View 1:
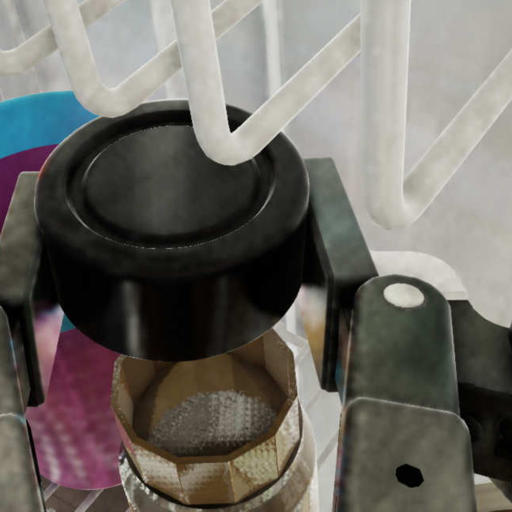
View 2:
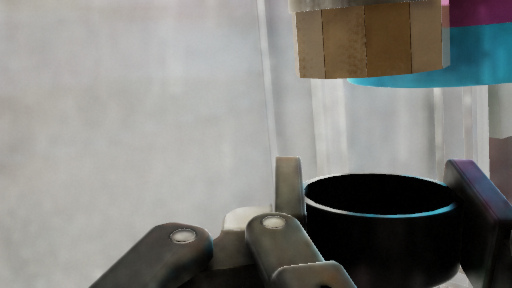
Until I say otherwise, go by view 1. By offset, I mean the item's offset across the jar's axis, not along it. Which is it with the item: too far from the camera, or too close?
Too far from the camera, 1.8 mm.
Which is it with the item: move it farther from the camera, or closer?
Move it closer to the camera, 1.8 mm.
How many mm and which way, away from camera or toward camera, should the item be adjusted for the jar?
1.8 mm toward the camera.
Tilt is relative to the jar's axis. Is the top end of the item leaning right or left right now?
Right
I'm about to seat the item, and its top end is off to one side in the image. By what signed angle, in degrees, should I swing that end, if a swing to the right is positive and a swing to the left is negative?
-4°
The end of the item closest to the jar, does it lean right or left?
It leans left.
